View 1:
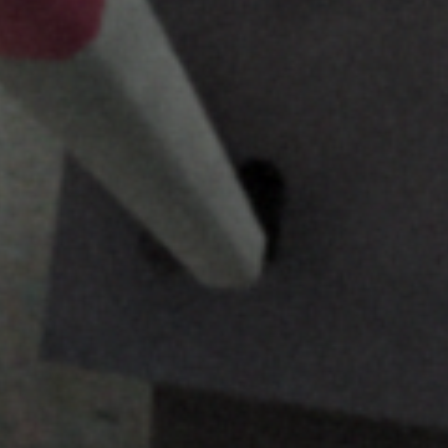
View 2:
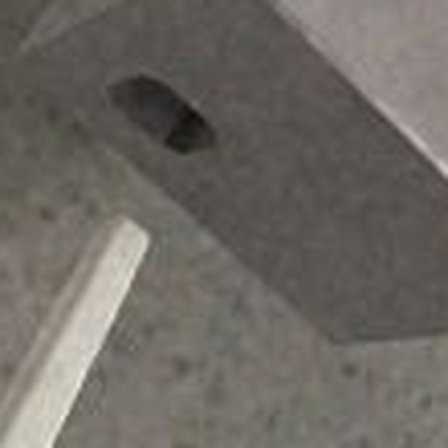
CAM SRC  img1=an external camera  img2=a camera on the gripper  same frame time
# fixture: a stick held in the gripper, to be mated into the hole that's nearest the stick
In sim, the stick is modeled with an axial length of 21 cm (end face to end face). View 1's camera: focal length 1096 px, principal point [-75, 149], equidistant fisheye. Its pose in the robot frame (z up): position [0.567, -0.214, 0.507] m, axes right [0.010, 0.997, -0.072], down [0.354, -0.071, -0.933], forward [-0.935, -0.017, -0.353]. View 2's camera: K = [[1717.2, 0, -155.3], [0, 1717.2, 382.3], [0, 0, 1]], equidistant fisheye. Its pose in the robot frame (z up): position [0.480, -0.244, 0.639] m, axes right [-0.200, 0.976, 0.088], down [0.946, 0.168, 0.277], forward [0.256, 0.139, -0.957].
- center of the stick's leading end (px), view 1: [231, 257]
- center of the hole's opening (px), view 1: [210, 215]
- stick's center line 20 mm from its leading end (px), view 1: [165, 164]
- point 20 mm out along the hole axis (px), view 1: [141, 218]
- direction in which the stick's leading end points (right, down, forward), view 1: [0.42, 0.32, 0.85]
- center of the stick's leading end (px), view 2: [127, 228]
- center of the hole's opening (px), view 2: [162, 115]
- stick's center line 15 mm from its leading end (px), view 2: [71, 337]
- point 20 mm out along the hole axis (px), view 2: [61, 269]
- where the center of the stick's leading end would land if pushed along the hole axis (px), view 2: [181, 145]
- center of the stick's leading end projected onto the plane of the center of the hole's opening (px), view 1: [259, 250]
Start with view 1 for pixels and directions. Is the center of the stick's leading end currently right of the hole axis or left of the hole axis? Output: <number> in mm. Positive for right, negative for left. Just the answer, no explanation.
3.9
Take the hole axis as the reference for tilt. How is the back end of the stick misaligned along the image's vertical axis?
Tilted up
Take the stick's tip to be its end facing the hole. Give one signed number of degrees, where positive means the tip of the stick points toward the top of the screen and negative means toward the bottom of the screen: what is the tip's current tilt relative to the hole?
-16
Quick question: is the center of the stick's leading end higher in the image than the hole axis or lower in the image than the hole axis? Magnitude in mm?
2.7 mm lower
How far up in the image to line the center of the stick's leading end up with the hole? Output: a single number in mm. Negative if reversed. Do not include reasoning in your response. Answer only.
2.7
